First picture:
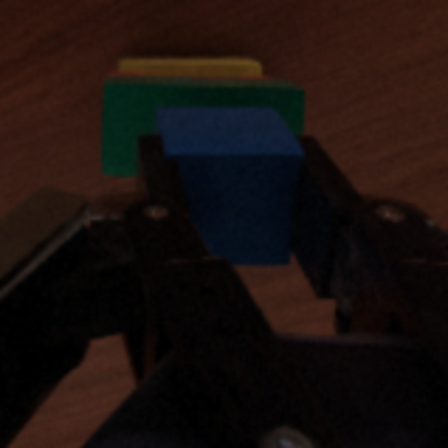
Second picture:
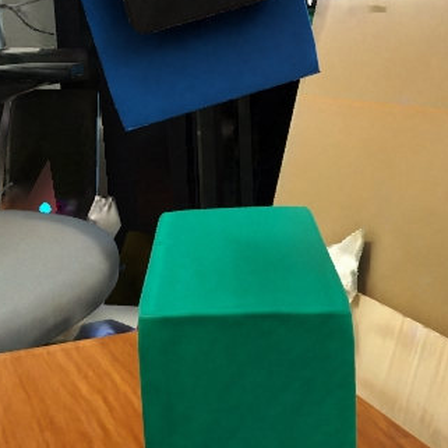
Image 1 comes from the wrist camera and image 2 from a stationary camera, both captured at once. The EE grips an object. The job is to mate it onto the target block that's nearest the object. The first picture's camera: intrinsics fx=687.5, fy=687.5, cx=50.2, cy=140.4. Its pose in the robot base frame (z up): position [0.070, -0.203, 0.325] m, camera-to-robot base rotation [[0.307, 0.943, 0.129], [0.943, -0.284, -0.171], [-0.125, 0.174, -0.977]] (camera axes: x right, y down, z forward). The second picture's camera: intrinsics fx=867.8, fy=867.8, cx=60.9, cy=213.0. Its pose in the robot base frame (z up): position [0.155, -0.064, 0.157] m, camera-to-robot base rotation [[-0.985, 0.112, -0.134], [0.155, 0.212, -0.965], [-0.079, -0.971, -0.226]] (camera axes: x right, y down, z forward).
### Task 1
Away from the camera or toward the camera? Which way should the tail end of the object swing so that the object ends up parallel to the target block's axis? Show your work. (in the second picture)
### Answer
If it were straight, the object would be seen about 85° from end-on
It's seen about 80° from end-on
Its tail end leans 85 - 80 = 5° toward the camera, so its leading end points away from the camera
Final answer: away
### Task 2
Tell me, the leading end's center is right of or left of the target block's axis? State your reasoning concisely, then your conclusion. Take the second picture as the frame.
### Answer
Leading end at (218, 84), target block at (237, 248)
Gap along the axis ≈ 26.9 mm
Pushed straight on, it lands at (224, 249)
Its miss has a component of 13.2 px left
Scale that way ≈ 6.21 px/mm
Offset = 13.2 / 6.21 = 2.1 mm
Final answer: left
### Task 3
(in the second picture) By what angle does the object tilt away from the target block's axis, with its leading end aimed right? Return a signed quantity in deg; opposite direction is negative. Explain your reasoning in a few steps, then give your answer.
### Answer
Leading end at (218, 84)
10 mm back along its center line: (200, 23)
If it were straight, that would be at (215, 19)
The difference has a component of 15.5 px left
At about 6.58 px/mm, that's 15.5 / 6.58 = 2.4 mm
Its tail end leans asin(2.4 / 10) = 14° that way, so its leading end points right
Final answer: 14
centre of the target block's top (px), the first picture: (200, 133)
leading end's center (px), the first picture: (210, 158)
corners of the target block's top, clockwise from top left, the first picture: (102, 82), (307, 87), (299, 184), (100, 176)
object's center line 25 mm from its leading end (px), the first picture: (228, 204)
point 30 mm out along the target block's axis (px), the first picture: (211, 152)
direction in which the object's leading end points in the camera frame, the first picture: [0.05, -0.40, 0.91]
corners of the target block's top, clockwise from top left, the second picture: (159, 209), (309, 204), (359, 309), (133, 312)
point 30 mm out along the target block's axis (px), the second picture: (231, 63)
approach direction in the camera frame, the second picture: [0.08, 0.97, 0.23]
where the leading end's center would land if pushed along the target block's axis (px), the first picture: (201, 140)
